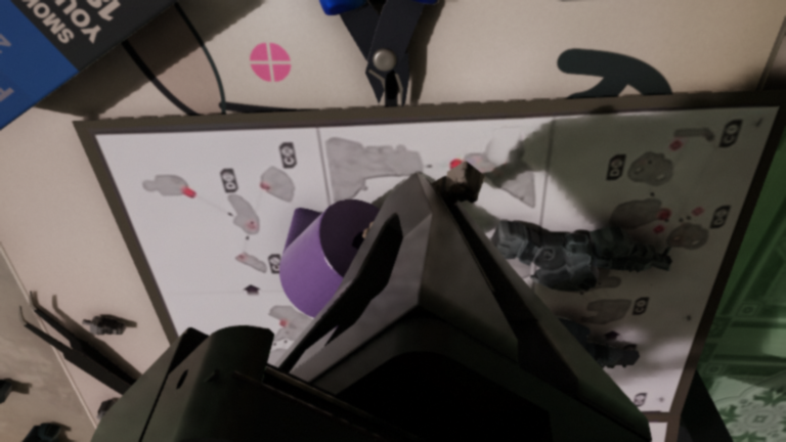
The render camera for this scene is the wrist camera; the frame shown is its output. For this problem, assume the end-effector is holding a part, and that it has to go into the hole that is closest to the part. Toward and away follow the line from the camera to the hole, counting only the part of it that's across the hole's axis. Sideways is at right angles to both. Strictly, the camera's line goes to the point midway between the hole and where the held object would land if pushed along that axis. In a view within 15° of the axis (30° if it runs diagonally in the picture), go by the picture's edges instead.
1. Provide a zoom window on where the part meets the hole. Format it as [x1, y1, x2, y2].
[300, 180, 410, 290]
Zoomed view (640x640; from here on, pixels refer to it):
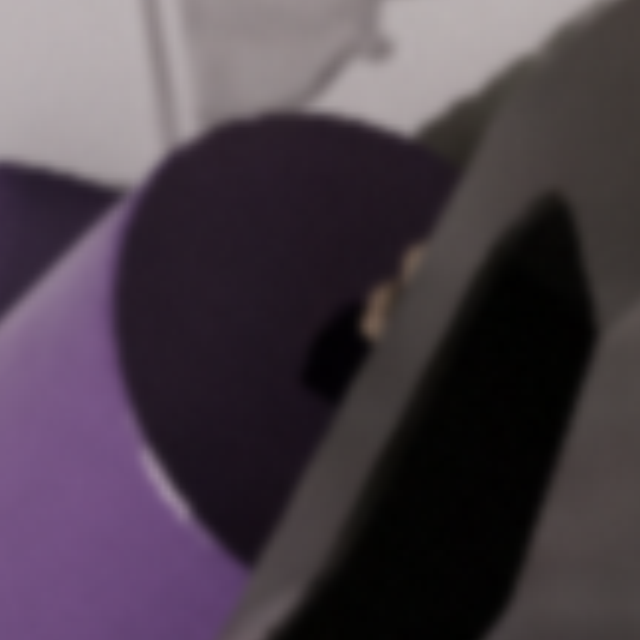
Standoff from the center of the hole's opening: 9 mm
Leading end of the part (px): [422, 317]
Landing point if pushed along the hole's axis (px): [335, 387]

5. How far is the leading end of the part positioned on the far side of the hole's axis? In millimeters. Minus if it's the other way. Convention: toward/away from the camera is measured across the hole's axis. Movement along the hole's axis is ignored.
-3

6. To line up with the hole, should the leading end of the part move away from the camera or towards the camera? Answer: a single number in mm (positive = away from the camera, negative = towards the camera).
3
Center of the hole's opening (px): [369, 365]
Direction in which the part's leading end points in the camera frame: [-0.60, 0.35, 0.73]
